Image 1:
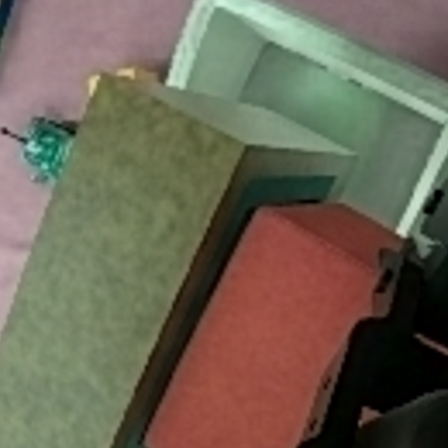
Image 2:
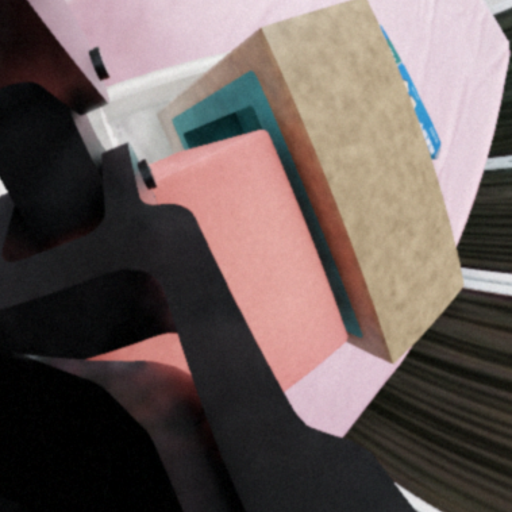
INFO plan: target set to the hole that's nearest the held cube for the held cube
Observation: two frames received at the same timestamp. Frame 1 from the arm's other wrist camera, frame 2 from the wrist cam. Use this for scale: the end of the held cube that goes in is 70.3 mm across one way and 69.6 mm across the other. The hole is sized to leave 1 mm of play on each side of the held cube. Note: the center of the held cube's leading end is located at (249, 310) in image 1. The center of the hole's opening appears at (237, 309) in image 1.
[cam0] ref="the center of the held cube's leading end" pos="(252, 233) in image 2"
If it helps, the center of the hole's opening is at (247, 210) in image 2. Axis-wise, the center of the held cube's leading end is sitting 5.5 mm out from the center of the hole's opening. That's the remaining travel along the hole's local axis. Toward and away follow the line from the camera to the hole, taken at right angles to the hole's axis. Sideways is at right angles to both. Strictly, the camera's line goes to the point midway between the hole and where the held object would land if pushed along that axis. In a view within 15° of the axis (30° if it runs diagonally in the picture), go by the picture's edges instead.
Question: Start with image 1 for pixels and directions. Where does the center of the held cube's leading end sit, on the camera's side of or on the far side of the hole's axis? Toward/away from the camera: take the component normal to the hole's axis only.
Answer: Camera's side
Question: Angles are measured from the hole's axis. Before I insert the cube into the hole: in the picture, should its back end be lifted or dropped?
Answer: Lifted
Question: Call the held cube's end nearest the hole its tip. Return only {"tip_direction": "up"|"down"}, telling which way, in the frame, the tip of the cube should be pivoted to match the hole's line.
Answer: {"tip_direction": "down"}
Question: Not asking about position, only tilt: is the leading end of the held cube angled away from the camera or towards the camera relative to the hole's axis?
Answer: Away
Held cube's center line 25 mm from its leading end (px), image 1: (324, 357)
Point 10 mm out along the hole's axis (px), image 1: (266, 326)
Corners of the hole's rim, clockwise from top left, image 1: (246, 208), (320, 197), (231, 376), (136, 446)
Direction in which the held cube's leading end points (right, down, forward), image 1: [-0.83, -0.50, 0.25]
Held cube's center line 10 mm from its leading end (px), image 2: (228, 247)
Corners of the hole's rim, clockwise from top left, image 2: (182, 133), (252, 104), (340, 314), (244, 268)
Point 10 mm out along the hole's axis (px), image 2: (225, 223)
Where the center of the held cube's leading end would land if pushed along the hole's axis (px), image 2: (265, 225)
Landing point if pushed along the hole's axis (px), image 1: (232, 300)
